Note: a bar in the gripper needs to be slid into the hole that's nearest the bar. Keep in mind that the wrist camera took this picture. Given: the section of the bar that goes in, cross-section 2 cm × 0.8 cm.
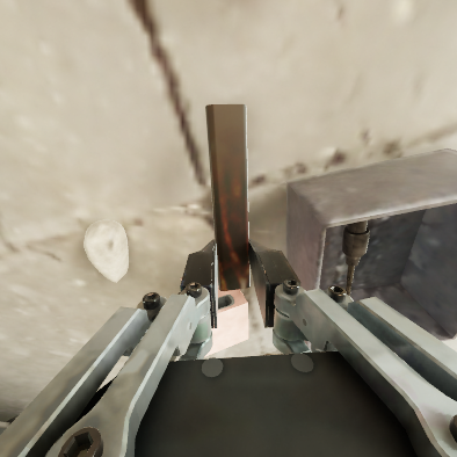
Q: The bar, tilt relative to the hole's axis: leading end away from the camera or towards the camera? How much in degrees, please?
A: Towards, 15°
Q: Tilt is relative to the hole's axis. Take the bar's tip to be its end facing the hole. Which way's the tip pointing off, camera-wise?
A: Toward the camera.
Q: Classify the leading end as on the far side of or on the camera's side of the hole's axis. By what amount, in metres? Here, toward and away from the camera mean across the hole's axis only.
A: Camera's side, 0.0056 m
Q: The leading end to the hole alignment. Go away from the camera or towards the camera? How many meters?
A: Away, 0.0056 m
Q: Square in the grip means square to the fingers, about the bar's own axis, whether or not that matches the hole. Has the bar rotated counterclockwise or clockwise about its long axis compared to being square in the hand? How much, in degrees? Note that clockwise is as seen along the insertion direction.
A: Counterclockwise, 8°
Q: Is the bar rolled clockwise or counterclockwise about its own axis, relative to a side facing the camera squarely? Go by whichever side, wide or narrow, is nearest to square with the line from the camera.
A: Counterclockwise
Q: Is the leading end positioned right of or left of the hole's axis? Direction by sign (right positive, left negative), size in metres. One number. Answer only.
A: 0.0124
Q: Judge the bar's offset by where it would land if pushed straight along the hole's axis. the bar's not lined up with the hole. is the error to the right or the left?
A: to the right
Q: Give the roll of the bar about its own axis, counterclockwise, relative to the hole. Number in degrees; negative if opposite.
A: -10
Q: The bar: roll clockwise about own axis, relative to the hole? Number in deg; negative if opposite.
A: 10
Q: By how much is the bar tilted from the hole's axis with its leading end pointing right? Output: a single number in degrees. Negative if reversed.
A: -2
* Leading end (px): (234, 286)
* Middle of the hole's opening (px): (217, 304)
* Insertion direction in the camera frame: [0.07, 0.83, 0.56]
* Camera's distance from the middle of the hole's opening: 16.3 cm
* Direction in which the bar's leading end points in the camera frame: [0.06, 0.95, 0.32]
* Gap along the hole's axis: 0.0218 m
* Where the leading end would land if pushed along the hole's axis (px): (235, 308)
